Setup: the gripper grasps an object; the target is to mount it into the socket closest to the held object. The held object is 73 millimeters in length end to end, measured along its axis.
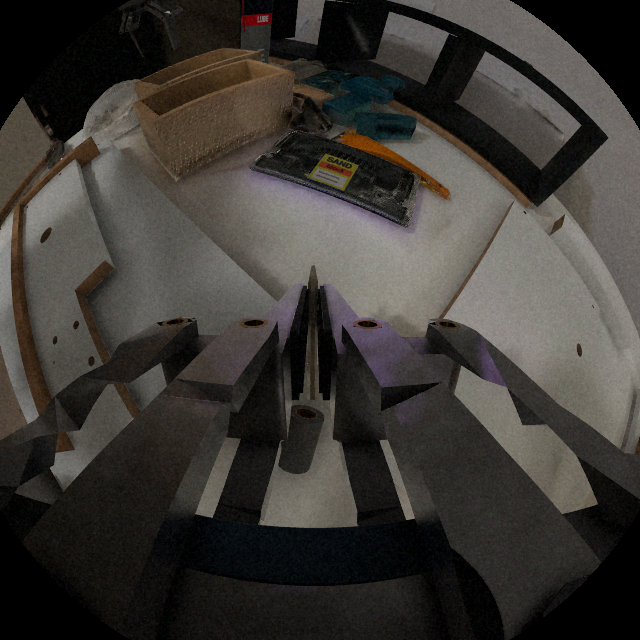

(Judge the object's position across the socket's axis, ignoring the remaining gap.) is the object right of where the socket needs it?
yes
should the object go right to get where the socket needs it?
no
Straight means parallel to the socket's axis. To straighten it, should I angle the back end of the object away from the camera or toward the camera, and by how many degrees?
Away from the camera, 2.1 degrees
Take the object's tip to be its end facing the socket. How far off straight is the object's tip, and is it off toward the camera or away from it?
2.1°, away from the camera
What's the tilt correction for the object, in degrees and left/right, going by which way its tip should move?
12.9° left
